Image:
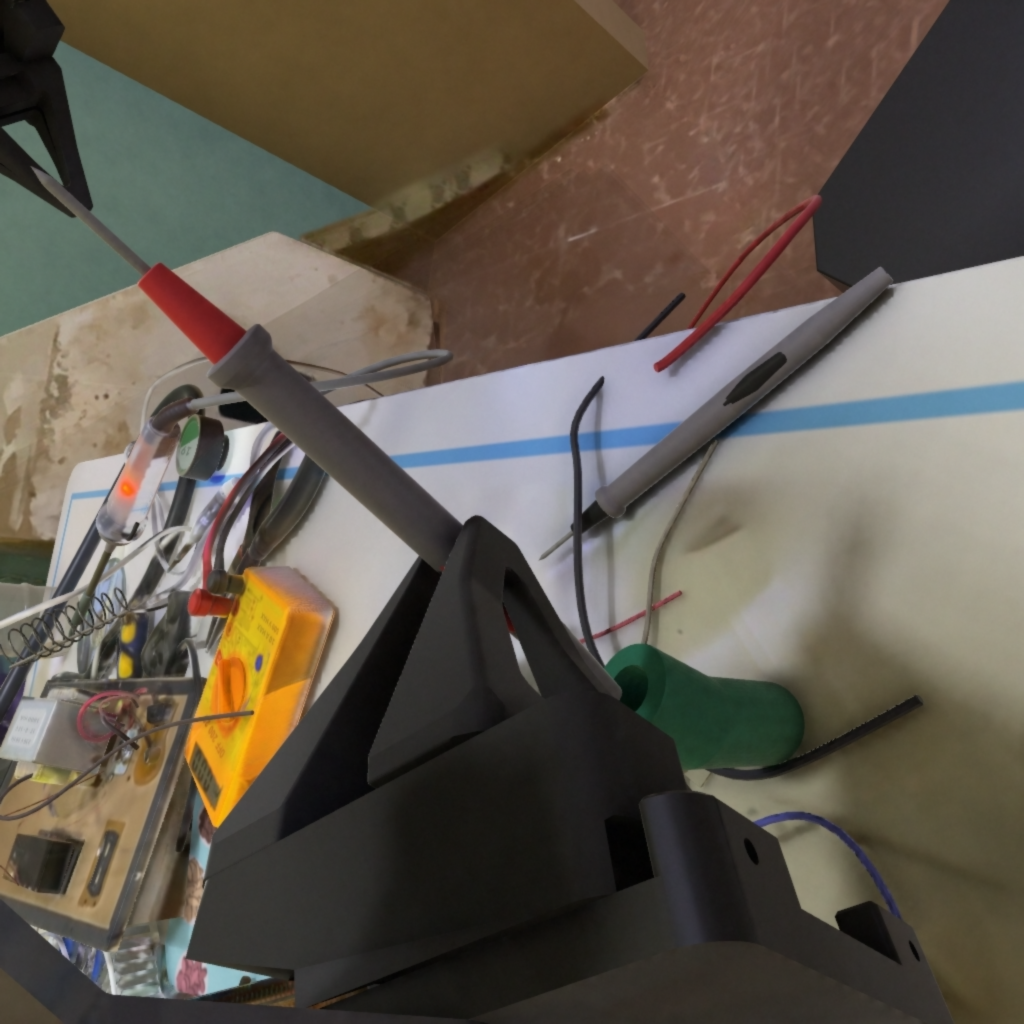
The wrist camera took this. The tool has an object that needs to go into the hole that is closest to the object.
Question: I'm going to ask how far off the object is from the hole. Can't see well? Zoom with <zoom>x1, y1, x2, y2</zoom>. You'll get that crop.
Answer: <zoom>550, 610, 710, 770</zoom>
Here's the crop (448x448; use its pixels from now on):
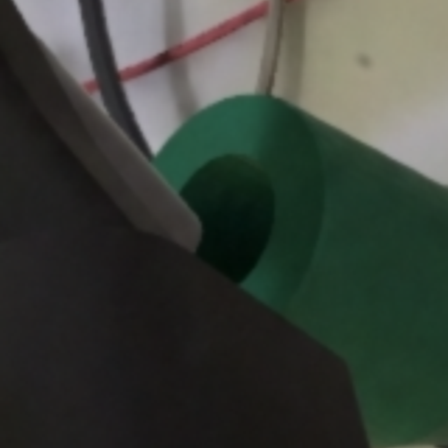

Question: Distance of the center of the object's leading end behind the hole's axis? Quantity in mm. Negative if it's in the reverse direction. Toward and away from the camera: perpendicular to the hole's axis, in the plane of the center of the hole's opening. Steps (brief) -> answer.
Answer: Leading end at (176, 243), hole at (218, 225)
Gap along the axis ≈ 7.4 mm
Pushed straight in, it lands at (233, 270)
Its miss has a component of 32.2 px toward the viewer
Scale that way ≈ 7.42 px/mm
Offset = 32.2 / 7.42 = 4.3 mm
Answer: -4.3

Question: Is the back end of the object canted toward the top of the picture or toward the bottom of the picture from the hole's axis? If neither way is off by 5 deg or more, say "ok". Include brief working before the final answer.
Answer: Leading end at (176, 243)
10 mm back along its center line: (110, 183)
If it were straight, that would be at (95, 205)
The difference has a component of 25.8 px toward the top of the picture
At about 11.57 px/mm, that's 25.8 / 11.57 = 2.2 mm
Its back end leans asin(2.2 / 10) = 13° that way, so its leading end points toward the bottom of the picture
Answer: Up

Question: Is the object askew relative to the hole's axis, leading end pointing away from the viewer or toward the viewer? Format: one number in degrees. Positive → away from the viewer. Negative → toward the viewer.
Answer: 2
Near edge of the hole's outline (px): (266, 248)
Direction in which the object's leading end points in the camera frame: [0.63, 0.63, 0.45]
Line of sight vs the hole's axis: 49 deg
